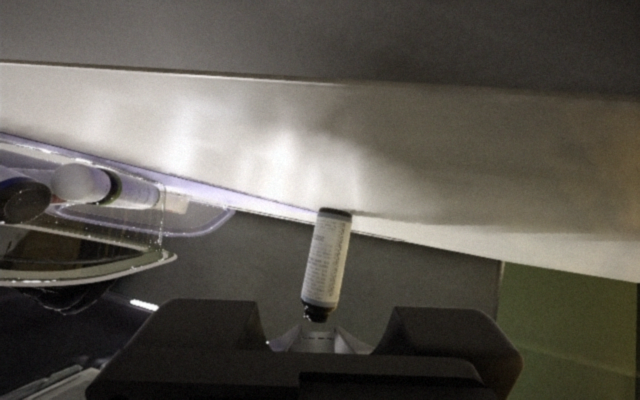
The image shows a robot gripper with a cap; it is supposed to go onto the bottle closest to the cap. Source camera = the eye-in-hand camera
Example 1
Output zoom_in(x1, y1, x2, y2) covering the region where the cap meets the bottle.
zoom_in(260, 270, 360, 370)
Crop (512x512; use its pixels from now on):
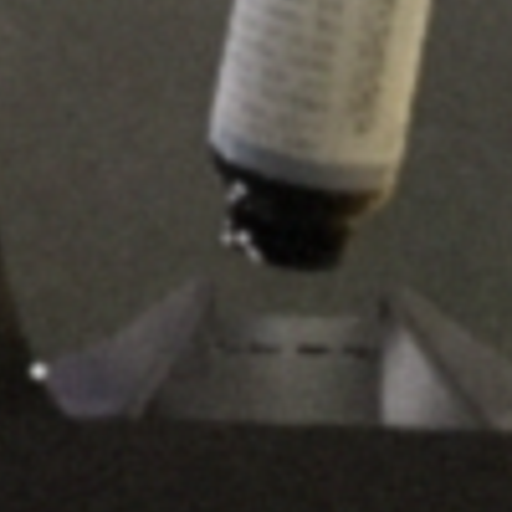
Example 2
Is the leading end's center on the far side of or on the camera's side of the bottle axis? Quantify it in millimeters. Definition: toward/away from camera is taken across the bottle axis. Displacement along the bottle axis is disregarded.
Camera's side, 1.8 mm
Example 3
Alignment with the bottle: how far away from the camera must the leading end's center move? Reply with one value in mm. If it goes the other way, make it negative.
1.8
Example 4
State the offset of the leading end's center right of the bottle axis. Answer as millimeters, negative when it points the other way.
3.2
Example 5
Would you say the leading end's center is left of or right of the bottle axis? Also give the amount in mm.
Right, 3.2 mm
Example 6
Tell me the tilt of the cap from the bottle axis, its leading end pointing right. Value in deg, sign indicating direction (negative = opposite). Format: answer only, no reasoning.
-9.7
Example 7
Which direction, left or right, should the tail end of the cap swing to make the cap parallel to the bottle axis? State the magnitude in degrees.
Left, 9.7°
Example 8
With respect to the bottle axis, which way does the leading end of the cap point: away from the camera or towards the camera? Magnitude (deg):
Away, 23.3°
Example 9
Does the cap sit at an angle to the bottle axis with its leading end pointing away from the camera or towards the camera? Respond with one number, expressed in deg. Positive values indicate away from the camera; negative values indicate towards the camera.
23.3
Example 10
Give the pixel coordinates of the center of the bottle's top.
(286,243)
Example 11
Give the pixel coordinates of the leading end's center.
(298,318)
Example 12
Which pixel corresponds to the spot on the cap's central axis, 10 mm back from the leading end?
(295,415)
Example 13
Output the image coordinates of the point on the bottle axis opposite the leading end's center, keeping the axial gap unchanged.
(274,306)
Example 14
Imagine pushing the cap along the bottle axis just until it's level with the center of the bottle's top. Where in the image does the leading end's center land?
(310,254)
